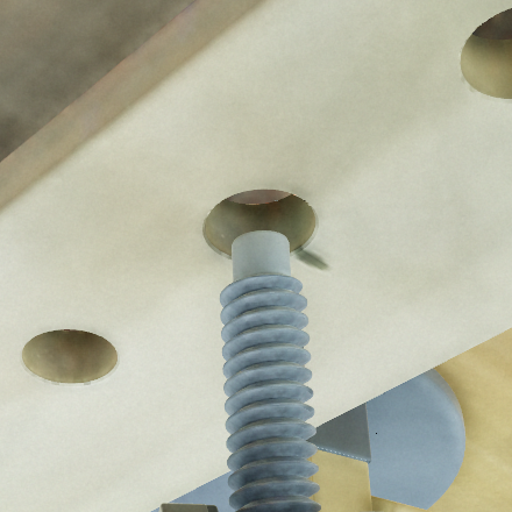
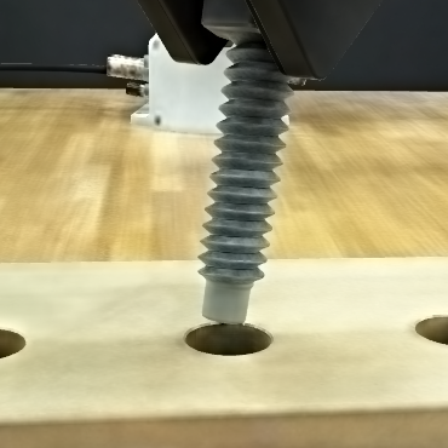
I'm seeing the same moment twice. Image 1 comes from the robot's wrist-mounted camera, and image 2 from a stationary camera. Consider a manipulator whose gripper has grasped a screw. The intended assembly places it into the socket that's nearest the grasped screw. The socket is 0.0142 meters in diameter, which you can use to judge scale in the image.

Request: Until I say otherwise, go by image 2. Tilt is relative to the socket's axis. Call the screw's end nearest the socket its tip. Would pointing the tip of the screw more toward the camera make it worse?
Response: Yes
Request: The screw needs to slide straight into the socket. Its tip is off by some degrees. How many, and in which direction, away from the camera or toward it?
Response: 11 degrees, toward the camera.
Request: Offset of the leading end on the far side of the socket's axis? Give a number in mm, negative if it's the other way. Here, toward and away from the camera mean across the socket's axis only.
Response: -1.5
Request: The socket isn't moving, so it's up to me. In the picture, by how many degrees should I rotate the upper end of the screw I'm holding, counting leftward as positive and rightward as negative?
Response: 8°
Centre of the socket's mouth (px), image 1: (260, 227)
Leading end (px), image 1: (259, 241)
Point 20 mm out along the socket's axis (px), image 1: (267, 352)
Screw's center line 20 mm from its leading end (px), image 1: (268, 387)
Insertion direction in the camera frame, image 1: [0.03, -0.84, 0.54]
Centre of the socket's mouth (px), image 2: (228, 338)
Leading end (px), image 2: (223, 319)
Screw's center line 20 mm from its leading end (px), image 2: (242, 191)
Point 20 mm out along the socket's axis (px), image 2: (230, 215)
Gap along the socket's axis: 3.7 mm
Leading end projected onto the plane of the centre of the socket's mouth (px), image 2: (222, 341)
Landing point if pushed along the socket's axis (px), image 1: (258, 218)
